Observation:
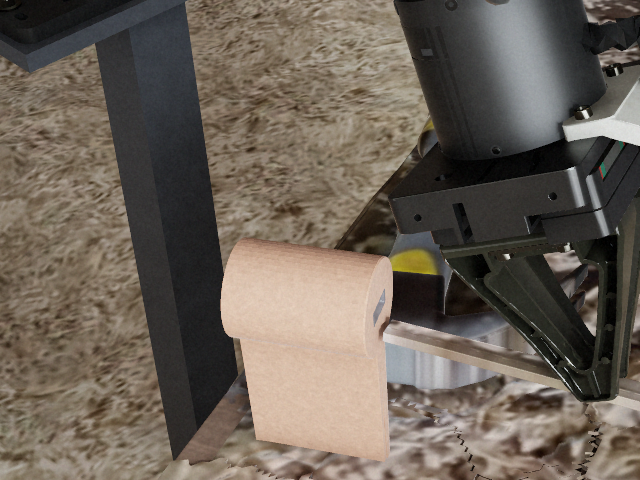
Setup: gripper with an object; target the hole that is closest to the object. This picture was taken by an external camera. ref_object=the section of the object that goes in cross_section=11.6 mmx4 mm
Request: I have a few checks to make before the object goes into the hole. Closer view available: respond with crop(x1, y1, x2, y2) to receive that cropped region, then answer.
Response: crop(330, 260, 480, 410)
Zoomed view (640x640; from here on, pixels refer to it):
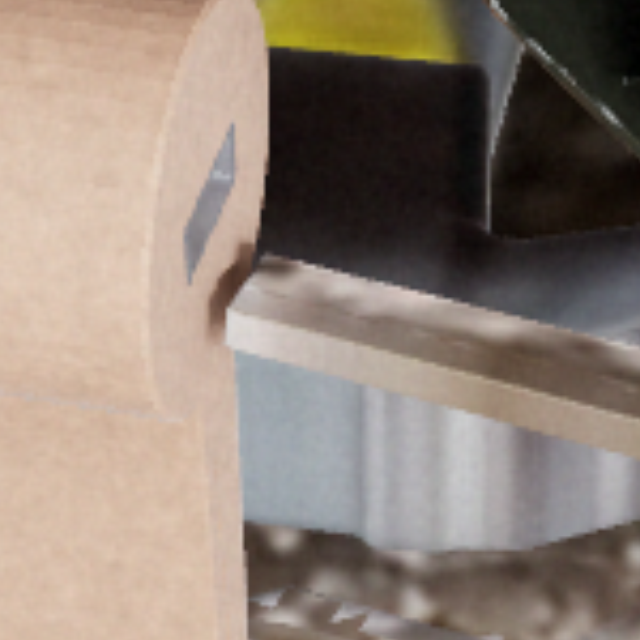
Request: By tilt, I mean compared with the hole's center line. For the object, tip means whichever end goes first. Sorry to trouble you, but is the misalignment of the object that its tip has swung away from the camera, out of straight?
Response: Yes
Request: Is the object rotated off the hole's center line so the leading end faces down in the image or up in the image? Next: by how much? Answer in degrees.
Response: up, 6°
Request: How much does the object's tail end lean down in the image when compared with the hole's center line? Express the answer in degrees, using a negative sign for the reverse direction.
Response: +6
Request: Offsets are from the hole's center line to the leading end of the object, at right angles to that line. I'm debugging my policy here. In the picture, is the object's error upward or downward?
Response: Downward
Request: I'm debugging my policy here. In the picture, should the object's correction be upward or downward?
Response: Upward
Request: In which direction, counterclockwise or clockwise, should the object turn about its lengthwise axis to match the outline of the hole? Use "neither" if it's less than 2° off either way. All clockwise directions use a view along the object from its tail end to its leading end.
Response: counterclockwise
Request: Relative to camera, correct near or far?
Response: Near
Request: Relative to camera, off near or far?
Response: Far
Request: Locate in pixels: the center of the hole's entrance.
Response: (210, 203)
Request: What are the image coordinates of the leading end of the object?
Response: (239, 298)
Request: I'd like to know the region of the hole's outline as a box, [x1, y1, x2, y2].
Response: [188, 133, 232, 274]
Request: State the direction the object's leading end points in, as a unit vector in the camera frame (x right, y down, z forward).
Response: [-0.91, -0.22, 0.34]
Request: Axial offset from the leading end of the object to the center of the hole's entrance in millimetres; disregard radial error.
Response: 2.3 mm
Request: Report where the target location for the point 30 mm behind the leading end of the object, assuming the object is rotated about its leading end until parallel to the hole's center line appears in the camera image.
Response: (580, 349)
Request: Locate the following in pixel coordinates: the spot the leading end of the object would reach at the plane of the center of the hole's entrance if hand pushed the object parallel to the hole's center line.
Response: (213, 294)
